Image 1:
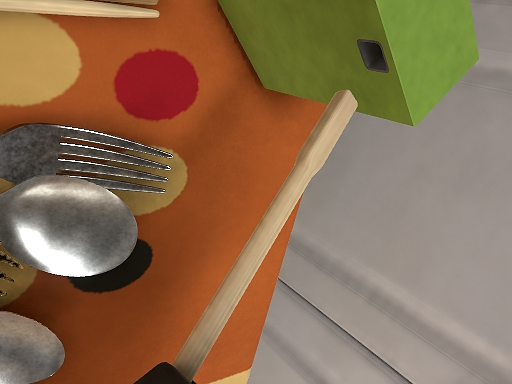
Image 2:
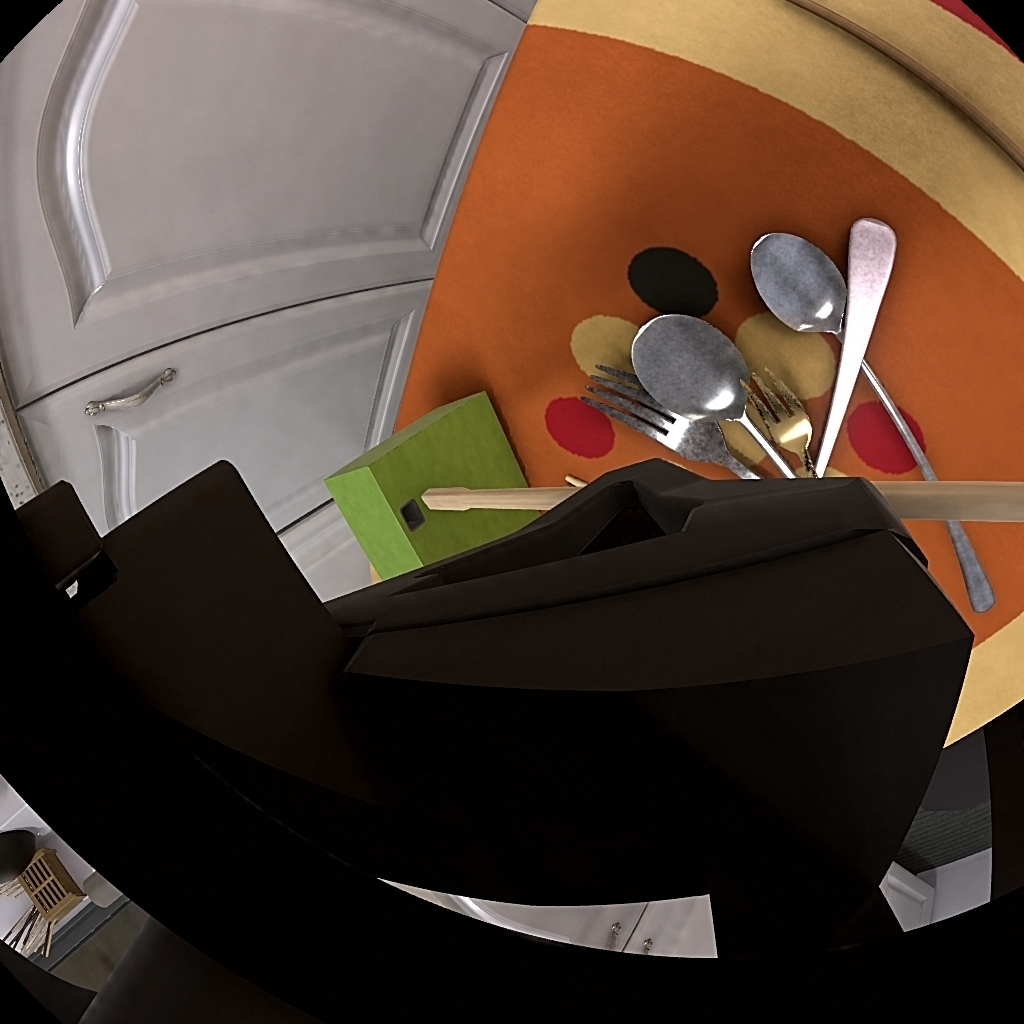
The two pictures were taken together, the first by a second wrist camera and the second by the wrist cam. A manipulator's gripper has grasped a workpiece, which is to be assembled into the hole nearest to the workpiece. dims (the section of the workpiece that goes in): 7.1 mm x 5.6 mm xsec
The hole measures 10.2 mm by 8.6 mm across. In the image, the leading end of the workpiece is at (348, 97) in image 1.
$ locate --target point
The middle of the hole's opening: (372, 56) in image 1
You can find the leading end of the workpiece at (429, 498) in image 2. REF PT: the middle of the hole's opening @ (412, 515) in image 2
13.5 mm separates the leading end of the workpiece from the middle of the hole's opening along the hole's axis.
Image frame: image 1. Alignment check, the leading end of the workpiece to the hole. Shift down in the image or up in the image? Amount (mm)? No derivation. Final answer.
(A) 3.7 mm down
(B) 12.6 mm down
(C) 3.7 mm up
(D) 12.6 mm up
C

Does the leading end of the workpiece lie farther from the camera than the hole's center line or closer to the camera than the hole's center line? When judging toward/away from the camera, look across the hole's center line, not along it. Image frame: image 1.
farther

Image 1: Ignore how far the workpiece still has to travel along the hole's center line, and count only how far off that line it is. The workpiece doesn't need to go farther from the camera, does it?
No, it doesn't.

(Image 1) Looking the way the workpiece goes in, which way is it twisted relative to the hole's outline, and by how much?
Counterclockwise, 10°

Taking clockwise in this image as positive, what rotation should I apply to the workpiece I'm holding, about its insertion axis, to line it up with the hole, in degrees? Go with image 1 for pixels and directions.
+10°

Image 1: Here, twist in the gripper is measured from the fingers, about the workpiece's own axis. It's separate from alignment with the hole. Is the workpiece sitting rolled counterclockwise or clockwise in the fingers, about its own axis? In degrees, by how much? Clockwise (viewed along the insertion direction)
counterclockwise, 9°

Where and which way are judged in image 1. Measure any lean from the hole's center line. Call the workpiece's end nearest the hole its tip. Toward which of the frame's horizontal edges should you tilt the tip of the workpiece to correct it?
Toward the bottom edge

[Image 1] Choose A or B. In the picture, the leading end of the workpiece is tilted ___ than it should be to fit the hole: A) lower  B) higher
B

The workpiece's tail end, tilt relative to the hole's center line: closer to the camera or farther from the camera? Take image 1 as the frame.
closer

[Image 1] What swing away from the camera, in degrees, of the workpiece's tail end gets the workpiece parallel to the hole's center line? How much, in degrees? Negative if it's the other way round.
11
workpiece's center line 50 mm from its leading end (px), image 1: (271, 224)
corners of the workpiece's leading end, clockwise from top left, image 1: (335, 89), (349, 86), (360, 104), (346, 106)
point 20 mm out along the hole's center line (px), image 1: (330, 96)
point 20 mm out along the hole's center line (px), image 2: (444, 510)
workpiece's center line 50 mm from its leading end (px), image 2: (502, 498)
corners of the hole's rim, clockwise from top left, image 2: (400, 510), (413, 499), (424, 520), (411, 531)
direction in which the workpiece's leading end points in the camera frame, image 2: [-0.59, -0.02, 0.81]
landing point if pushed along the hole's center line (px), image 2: (408, 502)
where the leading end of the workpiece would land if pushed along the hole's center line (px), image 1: (375, 70)

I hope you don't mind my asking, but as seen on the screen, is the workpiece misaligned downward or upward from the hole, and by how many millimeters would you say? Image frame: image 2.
Upward, 5.4 mm

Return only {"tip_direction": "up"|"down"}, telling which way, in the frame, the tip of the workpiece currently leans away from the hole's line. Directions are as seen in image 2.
{"tip_direction": "up"}

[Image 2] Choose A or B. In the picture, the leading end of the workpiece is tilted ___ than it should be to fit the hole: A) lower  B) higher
B
